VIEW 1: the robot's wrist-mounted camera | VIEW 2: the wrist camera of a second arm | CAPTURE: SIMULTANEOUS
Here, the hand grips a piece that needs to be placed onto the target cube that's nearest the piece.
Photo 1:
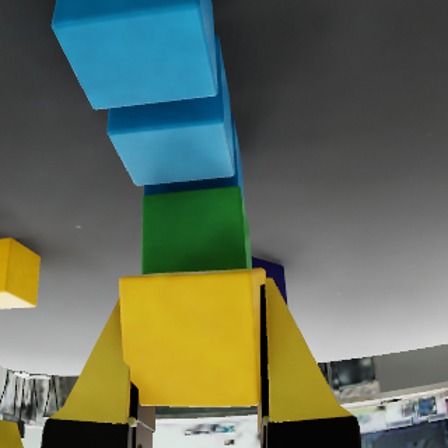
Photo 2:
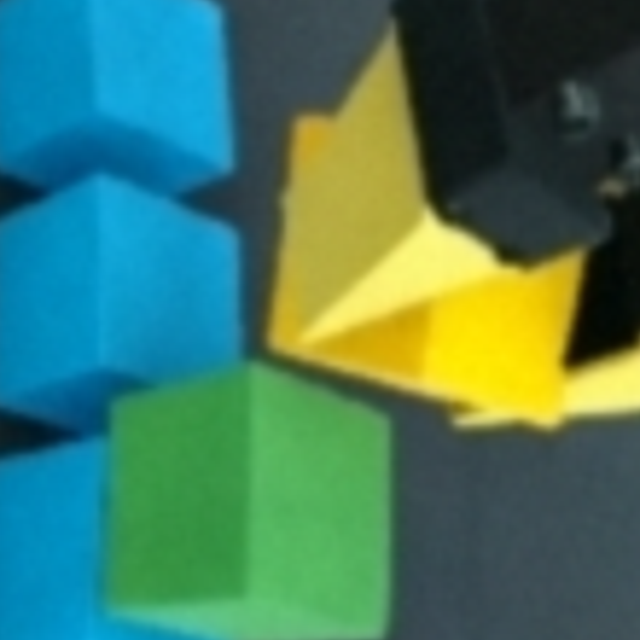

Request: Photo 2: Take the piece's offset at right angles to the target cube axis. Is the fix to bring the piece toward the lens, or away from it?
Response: Toward the lens, 4.2 mm.

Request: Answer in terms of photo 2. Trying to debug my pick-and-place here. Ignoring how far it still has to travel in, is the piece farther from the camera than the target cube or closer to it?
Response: Farther

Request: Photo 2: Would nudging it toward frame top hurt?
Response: No

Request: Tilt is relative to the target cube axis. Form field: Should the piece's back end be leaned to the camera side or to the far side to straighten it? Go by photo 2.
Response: The back end should be leaned 11° to the far side.

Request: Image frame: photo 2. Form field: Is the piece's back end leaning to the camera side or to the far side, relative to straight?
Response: The back end leans 11° to the camera side.

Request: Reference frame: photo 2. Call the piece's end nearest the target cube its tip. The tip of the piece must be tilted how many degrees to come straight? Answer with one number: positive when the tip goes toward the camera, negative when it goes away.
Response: +11°

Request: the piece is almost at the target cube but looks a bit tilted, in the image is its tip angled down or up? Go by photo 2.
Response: its tip is angled up.

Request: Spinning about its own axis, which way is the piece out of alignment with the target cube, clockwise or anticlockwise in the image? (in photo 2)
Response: It's out anticlockwise.
